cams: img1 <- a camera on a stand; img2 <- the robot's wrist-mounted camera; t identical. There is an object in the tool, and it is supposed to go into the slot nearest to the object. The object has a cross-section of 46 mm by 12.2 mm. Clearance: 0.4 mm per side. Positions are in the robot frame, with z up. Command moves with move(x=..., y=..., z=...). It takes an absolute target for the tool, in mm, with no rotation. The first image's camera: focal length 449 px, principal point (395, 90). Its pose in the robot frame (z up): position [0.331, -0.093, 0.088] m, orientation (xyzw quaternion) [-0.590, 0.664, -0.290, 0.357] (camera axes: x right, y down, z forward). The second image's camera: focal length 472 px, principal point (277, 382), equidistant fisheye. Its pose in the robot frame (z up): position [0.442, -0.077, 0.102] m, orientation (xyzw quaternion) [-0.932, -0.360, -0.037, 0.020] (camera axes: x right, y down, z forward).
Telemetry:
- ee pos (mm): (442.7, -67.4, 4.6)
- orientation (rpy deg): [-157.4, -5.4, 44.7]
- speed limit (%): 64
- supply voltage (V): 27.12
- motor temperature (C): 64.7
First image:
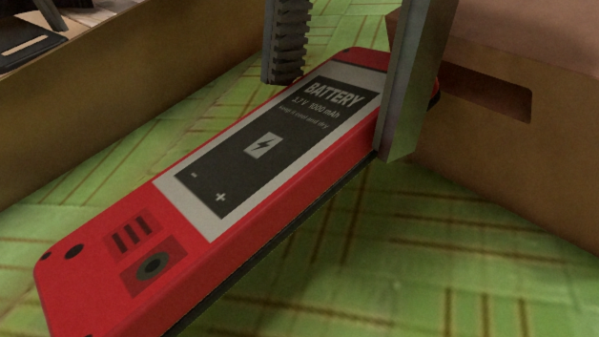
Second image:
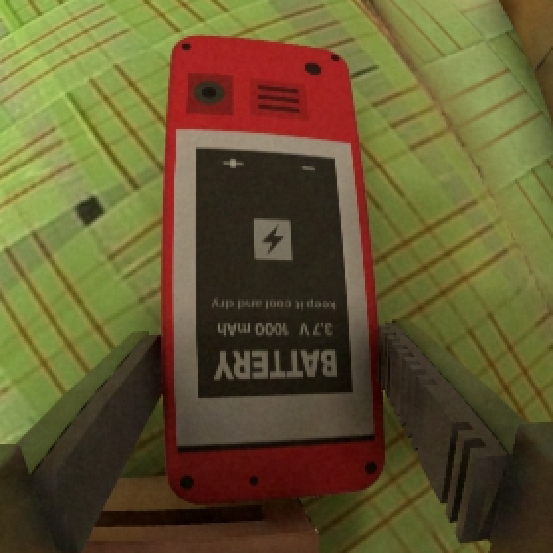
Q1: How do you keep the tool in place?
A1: move(x=442.7, y=-67.4, z=4.6)

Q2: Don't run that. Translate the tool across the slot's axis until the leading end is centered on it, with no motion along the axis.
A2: move(x=424.3, y=-86.1, z=4.4)
